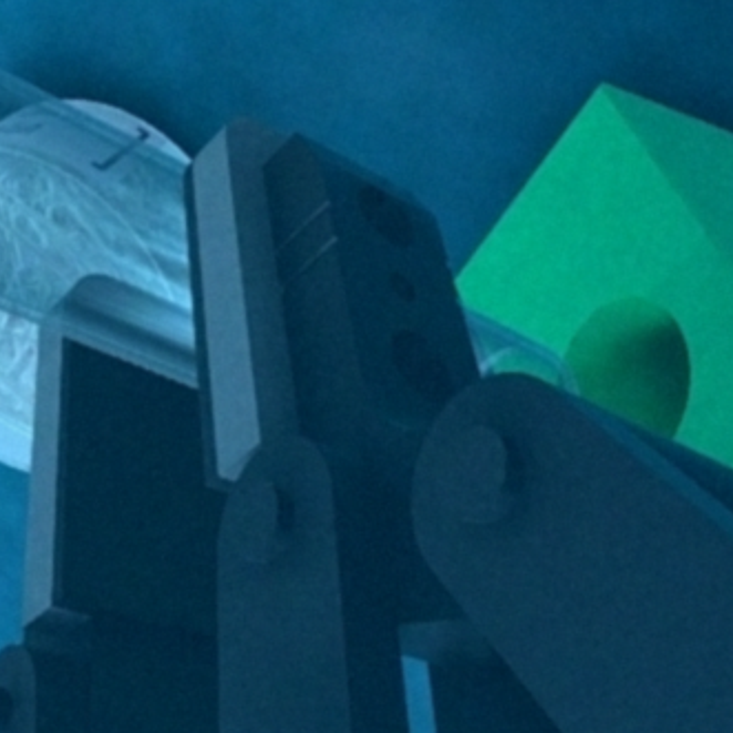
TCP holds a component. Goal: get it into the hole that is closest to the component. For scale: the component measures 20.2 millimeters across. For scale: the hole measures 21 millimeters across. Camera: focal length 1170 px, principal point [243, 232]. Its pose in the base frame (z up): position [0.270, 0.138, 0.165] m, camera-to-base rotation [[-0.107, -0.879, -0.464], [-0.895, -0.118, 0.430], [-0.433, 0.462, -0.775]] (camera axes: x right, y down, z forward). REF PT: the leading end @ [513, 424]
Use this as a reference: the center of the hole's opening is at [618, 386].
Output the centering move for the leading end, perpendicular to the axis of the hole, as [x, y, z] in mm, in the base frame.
[9.5, -8.7, 1.7]
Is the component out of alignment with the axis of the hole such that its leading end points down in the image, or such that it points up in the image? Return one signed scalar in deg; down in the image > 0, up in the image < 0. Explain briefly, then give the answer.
Leading end at [513, 424]
50 mm back along its center line: [172, 269]
If it were straight, that would be at [127, 333]
The difference has a component of 73.0 px up in the image
At about 9.92 px/mm, that's 73.0 / 9.92 = 7.4 mm
Its back end leans asin(7.4 / 50) = 9° that way, so its leading end points down in the image
Final answer: 9
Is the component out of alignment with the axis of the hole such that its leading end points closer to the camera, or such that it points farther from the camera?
Farther
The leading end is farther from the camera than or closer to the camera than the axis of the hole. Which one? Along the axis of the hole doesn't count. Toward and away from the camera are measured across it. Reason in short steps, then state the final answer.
Leading end at [513, 424], hole at [618, 386]
Gap along the axis ≈ 4.5 mm
Pushed straight in, it lands at [543, 431]
Its miss has a component of 63.3 px farther from the camera
Scale that way ≈ 5.81 px/mm
Offset = 63.3 / 5.81 = 10.9 mm
Final answer: Farther
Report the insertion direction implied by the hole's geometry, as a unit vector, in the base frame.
[-0.50, -0.65, -0.57]
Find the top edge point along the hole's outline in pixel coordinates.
[638, 296]
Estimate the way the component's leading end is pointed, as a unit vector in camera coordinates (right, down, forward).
[0.79, 0.39, 0.48]
